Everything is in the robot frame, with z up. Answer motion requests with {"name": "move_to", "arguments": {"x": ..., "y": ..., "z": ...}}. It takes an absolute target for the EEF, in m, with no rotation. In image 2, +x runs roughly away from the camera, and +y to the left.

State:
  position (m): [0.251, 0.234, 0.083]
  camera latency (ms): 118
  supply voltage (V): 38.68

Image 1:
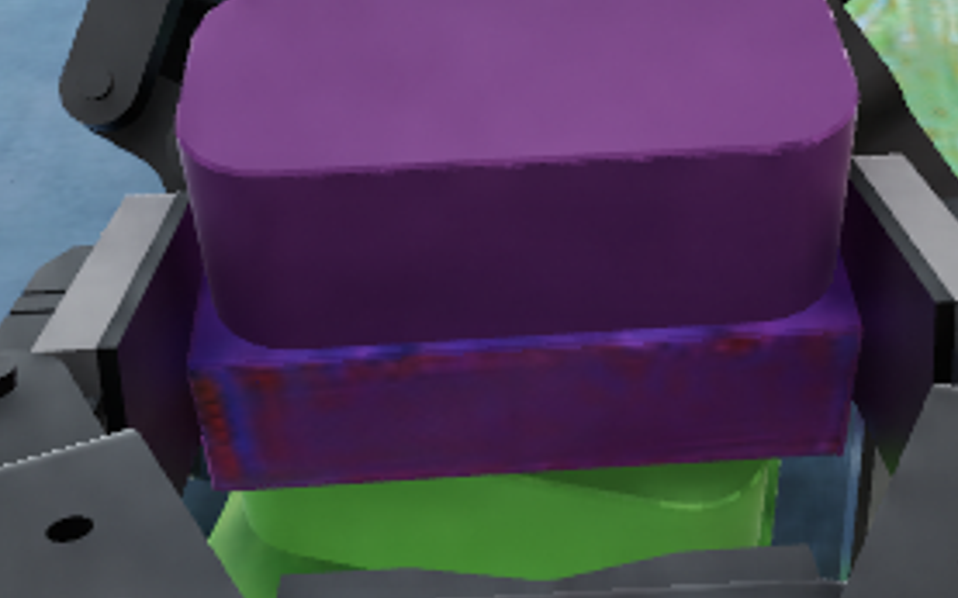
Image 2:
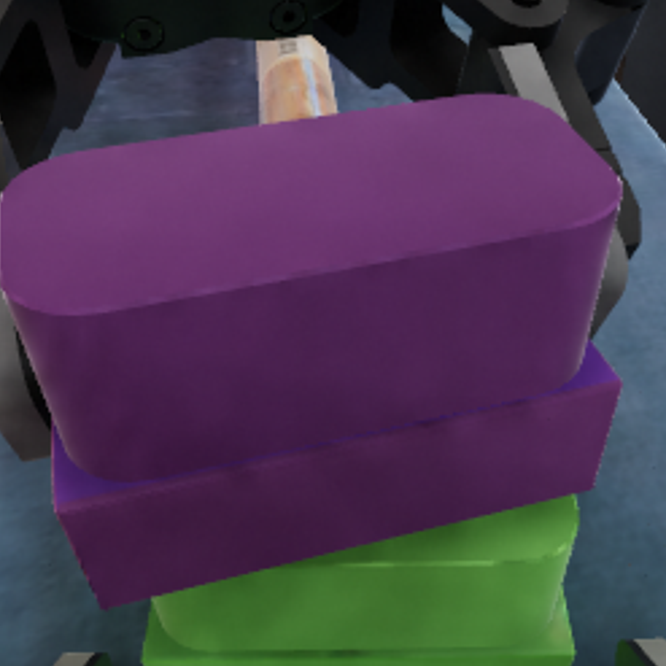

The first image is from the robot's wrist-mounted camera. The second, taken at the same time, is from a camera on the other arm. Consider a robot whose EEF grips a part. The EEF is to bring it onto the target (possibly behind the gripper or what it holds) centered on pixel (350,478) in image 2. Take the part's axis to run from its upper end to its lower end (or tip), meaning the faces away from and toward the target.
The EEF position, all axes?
[0.251, 0.234, 0.083]
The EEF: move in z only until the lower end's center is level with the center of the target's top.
{"name": "move_to", "arguments": {"x": 0.251, "y": 0.234, "z": 0.080}}
